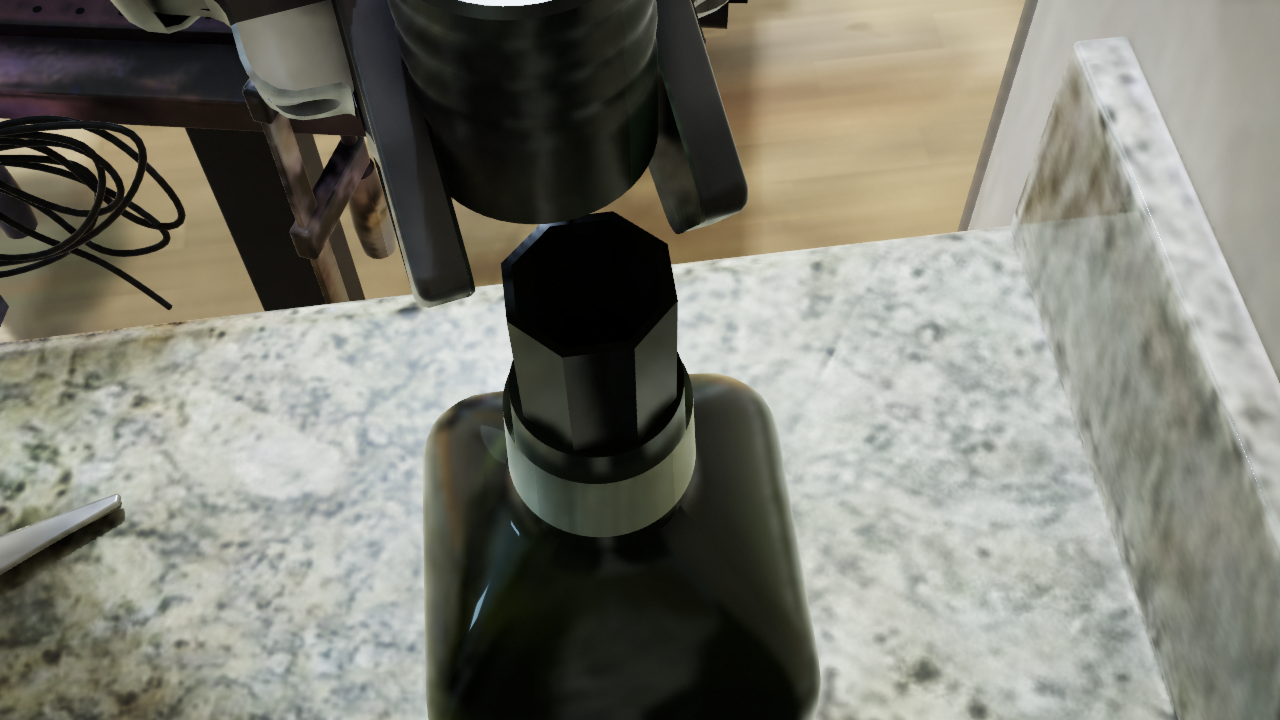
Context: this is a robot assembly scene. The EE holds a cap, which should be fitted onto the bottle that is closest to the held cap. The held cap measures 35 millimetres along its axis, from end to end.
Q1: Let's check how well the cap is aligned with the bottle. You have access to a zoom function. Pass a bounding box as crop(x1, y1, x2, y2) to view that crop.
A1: crop(310, 0, 820, 510)
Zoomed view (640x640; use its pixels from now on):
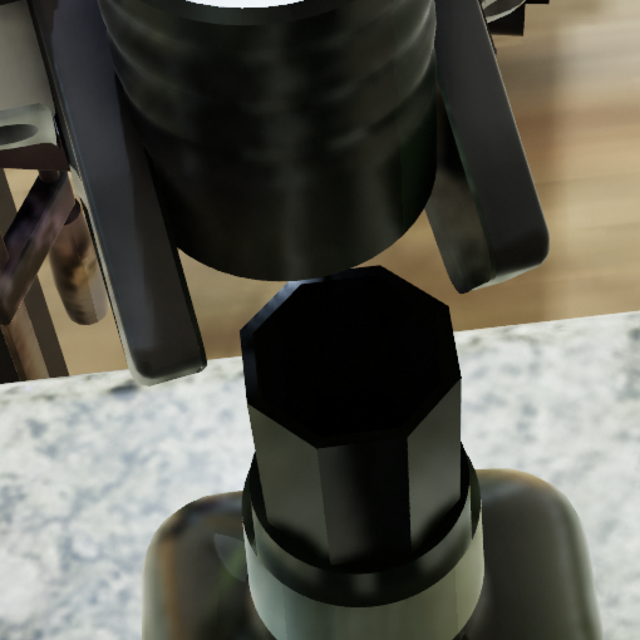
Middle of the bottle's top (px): (348, 353)
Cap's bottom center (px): (288, 162)
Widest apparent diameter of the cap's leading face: 298 px
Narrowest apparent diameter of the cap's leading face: 226 px
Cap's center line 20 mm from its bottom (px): (271, 20)
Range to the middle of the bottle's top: 19.1 cm
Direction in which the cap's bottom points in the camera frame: [0.02, 0.52, 0.85]
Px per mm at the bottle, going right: 9.0
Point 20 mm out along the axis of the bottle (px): (339, 239)

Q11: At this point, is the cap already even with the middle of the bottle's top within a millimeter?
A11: No
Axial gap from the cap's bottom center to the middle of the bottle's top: 21.1 mm
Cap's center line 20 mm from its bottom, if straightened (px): (271, 19)
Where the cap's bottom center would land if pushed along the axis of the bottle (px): (302, 286)

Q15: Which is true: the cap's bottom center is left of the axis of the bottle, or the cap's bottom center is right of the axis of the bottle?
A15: Left

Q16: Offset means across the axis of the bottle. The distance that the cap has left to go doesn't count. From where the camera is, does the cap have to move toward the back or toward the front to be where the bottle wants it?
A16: front

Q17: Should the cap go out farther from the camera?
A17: No

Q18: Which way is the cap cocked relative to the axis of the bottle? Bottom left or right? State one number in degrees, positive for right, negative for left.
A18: 0
